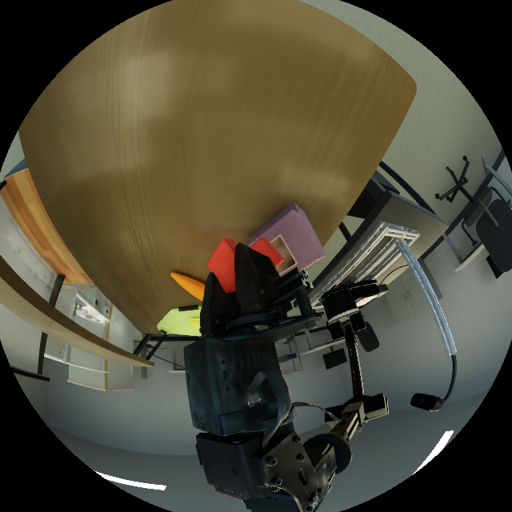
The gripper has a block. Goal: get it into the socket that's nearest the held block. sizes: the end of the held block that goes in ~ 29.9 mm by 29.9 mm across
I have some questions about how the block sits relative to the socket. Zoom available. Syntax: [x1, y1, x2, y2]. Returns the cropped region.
[200, 200, 320, 320]
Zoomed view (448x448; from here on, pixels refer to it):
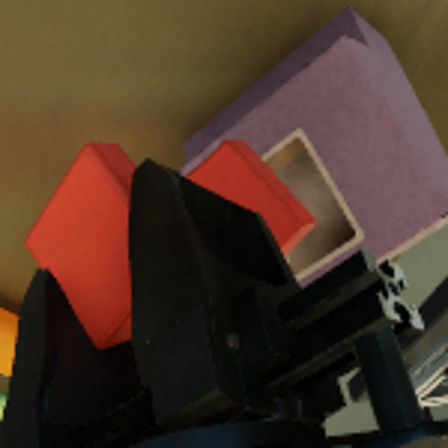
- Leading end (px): (246, 217)
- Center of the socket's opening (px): (284, 215)
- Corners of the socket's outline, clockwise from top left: (217, 197), (298, 135), (357, 235), (269, 292)
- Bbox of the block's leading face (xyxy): [182, 136, 320, 297]
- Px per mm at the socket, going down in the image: 3.4
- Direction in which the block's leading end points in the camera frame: [0.57, -0.10, 0.81]
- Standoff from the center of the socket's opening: 26.8 mm
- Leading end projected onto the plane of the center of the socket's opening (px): (294, 212)
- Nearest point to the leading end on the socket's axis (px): (235, 220)
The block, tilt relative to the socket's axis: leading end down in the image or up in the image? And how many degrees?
Up, 3 degrees
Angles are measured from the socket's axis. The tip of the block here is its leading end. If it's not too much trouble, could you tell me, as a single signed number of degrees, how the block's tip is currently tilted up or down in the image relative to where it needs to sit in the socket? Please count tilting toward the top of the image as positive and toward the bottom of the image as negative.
+3°
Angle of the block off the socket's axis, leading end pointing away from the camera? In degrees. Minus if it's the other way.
0
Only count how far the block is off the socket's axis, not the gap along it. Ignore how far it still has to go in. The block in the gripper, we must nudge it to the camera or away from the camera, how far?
Away from the camera, 3.7 mm.
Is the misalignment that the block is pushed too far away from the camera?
No
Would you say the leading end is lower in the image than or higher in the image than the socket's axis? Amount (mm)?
Higher, 0.4 mm
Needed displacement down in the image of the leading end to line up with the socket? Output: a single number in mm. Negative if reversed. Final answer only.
0.4
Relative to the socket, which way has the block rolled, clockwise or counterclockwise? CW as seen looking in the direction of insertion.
Counterclockwise
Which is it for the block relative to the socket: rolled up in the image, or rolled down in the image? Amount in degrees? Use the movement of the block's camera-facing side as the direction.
Up, 12 degrees
